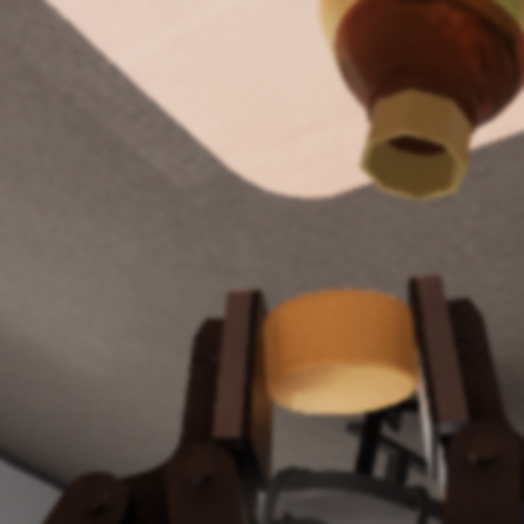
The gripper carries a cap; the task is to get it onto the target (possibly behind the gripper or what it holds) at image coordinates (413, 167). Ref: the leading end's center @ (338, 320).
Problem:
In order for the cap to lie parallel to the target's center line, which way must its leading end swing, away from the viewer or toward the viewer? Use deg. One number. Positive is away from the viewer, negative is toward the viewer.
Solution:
+1
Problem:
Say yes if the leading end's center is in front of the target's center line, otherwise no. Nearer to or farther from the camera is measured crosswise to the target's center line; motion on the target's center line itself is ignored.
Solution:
No
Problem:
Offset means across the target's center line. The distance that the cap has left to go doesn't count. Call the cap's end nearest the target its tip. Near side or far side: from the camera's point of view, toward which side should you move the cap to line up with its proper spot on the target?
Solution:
Near side
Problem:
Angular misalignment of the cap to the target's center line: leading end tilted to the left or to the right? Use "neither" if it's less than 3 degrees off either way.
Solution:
Left
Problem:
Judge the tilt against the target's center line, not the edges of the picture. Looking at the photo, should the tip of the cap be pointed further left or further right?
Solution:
It should be pointed further right.
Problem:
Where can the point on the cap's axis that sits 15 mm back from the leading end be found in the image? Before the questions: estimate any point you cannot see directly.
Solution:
(342, 386)
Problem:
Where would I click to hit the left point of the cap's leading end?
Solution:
(263, 321)
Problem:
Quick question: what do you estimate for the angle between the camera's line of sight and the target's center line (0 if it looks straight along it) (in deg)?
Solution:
51 degrees
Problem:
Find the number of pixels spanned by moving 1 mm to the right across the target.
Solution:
4.3
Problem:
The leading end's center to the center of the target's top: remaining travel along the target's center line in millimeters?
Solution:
40.1 mm
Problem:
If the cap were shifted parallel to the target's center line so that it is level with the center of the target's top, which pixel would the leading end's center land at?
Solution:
(372, 173)
